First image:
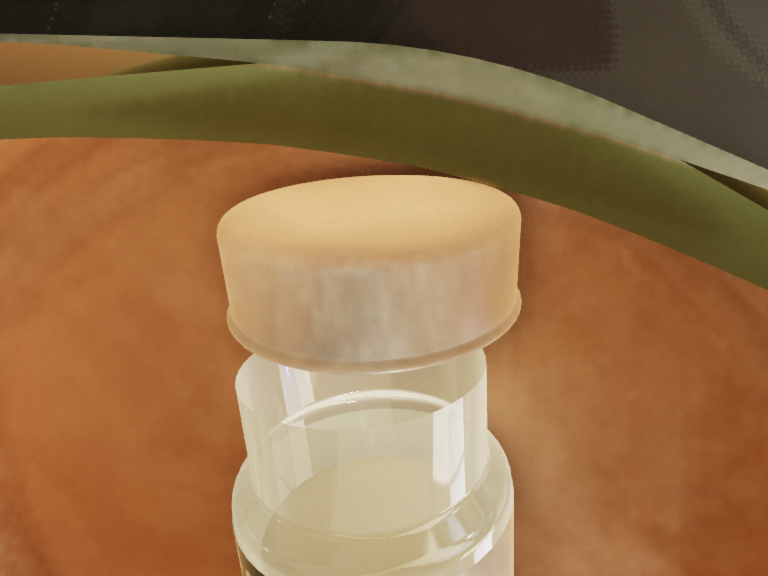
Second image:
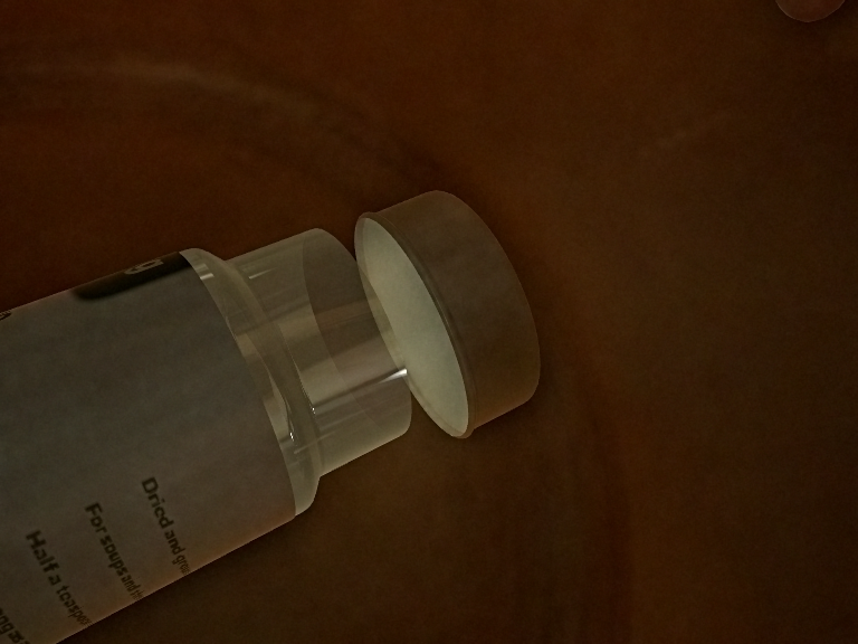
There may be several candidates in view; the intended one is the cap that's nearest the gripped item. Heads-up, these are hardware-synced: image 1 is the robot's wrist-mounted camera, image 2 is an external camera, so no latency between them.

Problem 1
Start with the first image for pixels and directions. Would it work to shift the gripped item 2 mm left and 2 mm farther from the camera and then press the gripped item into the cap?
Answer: Not yet. That move goes the wrong way. Tilt the gripped item's rear end 6° farther from the camera, pivoting on its leading end. Shift the gripped item 2 mm right and 2 mm farther from the camera. Then guide it straight in.
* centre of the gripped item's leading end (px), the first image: (361,360)
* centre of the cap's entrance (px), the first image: (374,296)
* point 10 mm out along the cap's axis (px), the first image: (378,356)
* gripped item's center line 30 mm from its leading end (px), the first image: (377,526)
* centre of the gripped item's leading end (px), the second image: (353,334)
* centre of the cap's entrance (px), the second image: (408,328)
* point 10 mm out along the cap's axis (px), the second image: (354,353)
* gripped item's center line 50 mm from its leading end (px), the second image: (29,475)
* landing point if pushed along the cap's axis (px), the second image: (403,311)
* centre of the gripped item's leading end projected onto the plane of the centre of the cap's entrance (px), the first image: (356,303)

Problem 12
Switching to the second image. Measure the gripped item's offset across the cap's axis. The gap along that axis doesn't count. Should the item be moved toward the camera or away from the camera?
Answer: away from the camera

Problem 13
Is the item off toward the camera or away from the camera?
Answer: toward the camera
